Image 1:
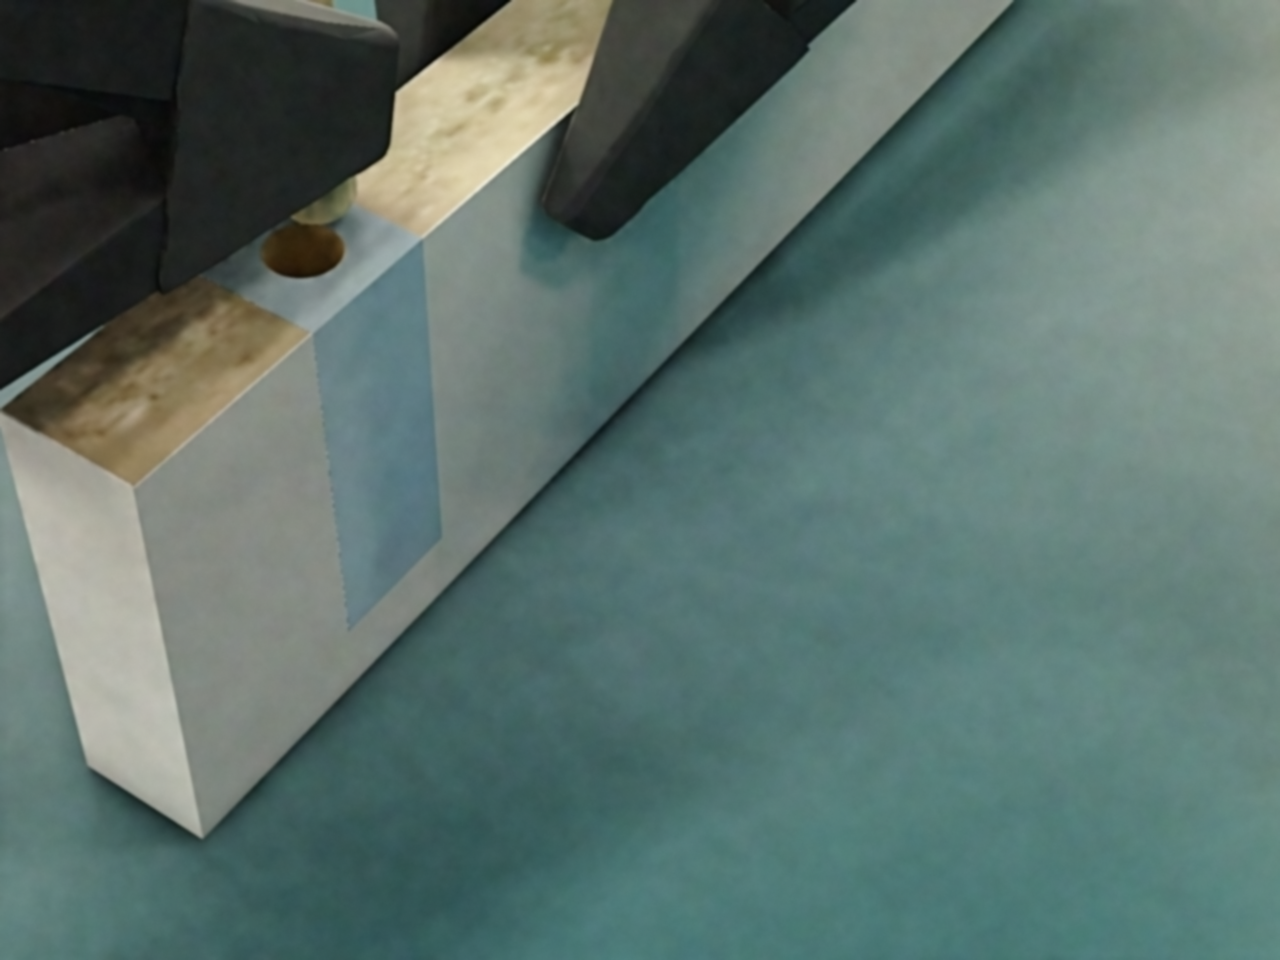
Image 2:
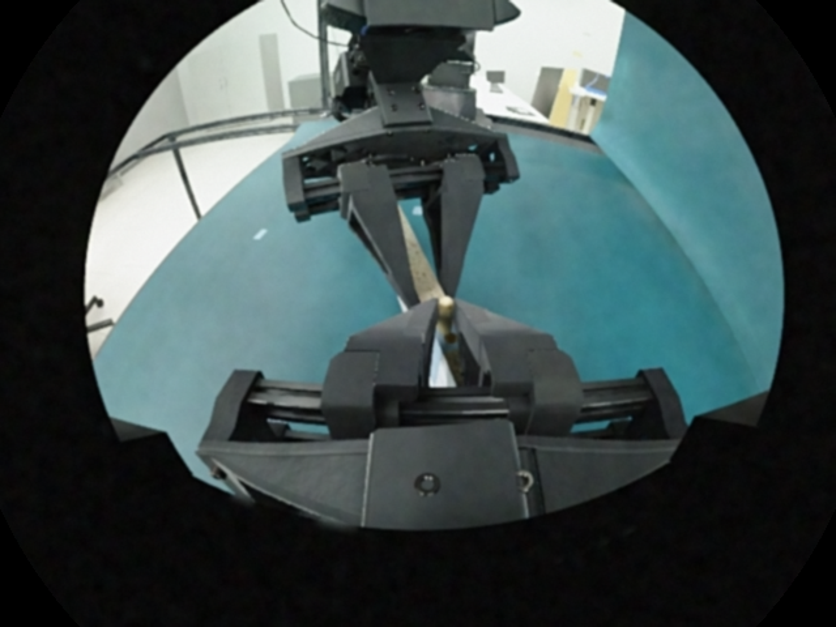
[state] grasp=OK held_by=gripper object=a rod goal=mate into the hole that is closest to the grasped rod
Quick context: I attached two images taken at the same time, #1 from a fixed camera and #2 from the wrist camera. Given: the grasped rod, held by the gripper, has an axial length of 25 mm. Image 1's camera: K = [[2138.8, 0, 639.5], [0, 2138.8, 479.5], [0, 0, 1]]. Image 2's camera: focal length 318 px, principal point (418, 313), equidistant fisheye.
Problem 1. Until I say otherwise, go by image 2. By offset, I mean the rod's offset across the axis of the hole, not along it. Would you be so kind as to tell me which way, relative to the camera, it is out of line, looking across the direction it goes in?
Away from the camera

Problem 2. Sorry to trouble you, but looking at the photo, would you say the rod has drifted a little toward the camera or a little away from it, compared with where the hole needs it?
away

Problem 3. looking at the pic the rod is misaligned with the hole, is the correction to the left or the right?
to the right

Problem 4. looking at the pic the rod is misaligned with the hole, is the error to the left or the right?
to the left

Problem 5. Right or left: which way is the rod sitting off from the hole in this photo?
left

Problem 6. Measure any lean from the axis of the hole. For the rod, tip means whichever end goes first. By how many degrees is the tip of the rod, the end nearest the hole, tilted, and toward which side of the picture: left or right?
4.0° to the right

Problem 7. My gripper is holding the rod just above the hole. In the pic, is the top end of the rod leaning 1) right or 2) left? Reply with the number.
2

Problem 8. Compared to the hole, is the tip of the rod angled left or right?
Right.

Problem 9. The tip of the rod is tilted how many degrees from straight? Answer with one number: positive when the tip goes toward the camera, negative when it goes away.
-1.9°

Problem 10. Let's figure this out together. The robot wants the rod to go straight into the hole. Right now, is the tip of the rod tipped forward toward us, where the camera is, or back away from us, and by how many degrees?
Back away from us, 1.9 degrees.
